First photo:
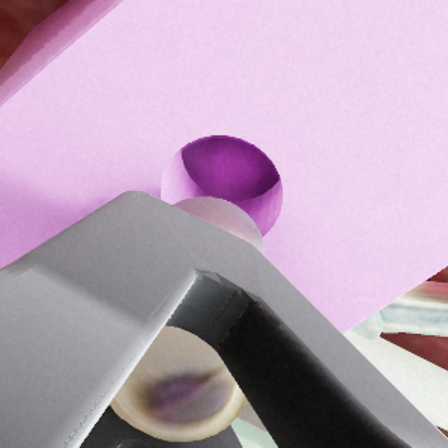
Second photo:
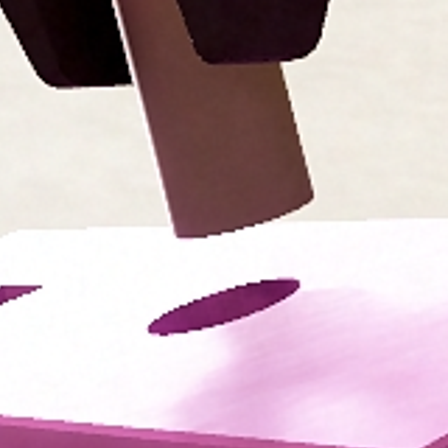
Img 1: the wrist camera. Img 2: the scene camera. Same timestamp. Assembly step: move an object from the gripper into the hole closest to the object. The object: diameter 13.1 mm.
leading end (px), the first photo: (205, 250)
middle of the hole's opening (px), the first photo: (221, 194)
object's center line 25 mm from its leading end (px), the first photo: (176, 369)
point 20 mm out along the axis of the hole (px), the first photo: (199, 267)
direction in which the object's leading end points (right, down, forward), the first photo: [0.08, -0.40, 0.91]
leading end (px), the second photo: (244, 217)
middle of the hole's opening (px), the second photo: (224, 305)
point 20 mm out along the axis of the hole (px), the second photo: (167, 94)
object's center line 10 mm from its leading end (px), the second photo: (217, 110)
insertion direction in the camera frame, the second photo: [0.26, 0.97, 0.02]
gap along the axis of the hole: 7.5 mm
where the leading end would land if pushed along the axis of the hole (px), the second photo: (265, 296)
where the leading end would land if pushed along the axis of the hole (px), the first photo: (213, 224)

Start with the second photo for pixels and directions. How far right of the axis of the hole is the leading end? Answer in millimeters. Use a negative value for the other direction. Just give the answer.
3.8

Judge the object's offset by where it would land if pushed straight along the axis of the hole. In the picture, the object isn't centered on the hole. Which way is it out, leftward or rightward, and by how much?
Rightward, 3.8 mm

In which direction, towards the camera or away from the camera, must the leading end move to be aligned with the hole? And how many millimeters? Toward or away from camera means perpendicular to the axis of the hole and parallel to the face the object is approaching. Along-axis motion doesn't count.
away, 1.4 mm

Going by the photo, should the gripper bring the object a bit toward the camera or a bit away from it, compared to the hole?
A bit away from the camera, 1.4 mm.

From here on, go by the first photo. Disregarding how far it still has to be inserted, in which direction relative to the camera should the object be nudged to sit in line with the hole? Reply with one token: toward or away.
toward

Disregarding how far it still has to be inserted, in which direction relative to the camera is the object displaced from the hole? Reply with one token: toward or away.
away
